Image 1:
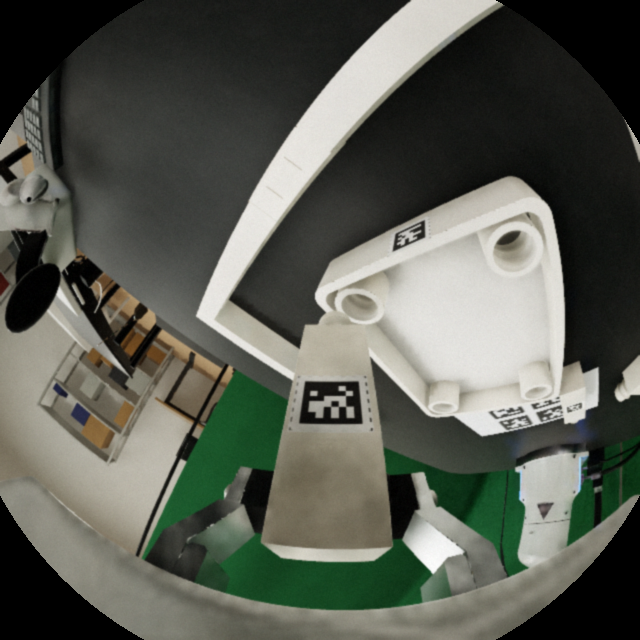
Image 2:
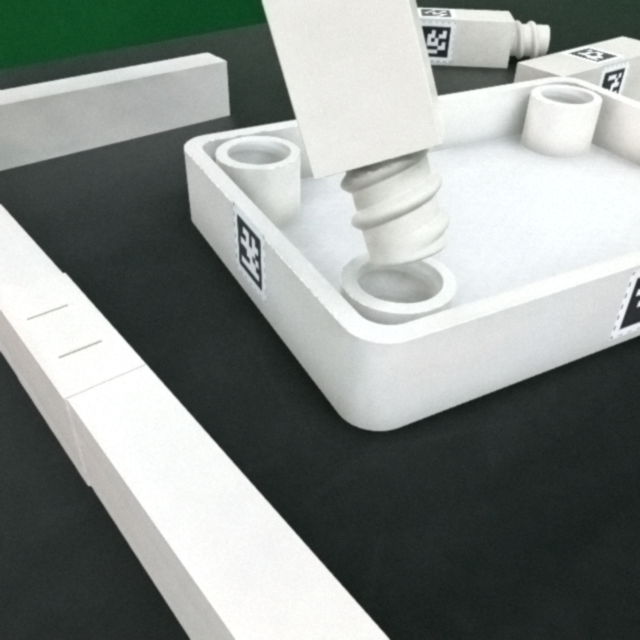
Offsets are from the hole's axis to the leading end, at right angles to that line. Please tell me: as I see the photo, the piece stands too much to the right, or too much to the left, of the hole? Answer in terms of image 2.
Too much to the right
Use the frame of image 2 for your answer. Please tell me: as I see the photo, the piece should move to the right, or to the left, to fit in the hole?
To the left
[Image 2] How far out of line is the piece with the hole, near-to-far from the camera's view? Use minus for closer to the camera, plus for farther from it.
-12.0 mm
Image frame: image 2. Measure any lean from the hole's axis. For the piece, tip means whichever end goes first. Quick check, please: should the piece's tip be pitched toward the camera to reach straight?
No
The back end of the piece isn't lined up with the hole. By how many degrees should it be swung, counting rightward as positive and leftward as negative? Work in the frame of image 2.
+20°
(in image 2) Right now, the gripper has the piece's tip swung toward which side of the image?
Right
